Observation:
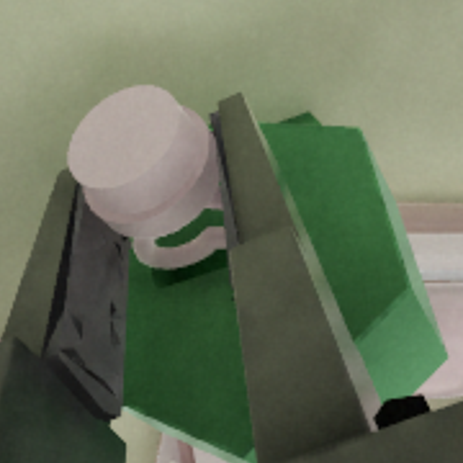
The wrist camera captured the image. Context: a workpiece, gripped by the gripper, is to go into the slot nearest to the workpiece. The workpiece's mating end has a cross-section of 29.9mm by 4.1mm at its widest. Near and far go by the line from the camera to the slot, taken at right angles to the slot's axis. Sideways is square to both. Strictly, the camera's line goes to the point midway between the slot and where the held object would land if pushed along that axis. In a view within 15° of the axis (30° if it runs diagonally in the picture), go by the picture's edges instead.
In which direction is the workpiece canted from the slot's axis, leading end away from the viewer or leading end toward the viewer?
away
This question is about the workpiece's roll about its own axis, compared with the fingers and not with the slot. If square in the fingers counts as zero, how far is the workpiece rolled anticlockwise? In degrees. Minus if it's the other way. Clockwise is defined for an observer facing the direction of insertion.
-6
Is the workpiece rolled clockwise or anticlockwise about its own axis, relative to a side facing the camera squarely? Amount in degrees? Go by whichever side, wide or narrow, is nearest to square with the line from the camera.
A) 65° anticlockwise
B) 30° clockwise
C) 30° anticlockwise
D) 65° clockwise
B
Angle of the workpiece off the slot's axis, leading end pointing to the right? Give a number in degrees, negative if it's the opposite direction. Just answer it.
-1
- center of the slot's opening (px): (224, 249)
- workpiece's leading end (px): (223, 249)
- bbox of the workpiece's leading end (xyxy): [167, 227, 281, 271]
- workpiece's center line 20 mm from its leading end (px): (178, 199)
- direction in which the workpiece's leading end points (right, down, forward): [0.37, 0.59, 0.71]
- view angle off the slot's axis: 40°
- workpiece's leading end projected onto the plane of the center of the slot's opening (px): (228, 256)
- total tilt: 5°
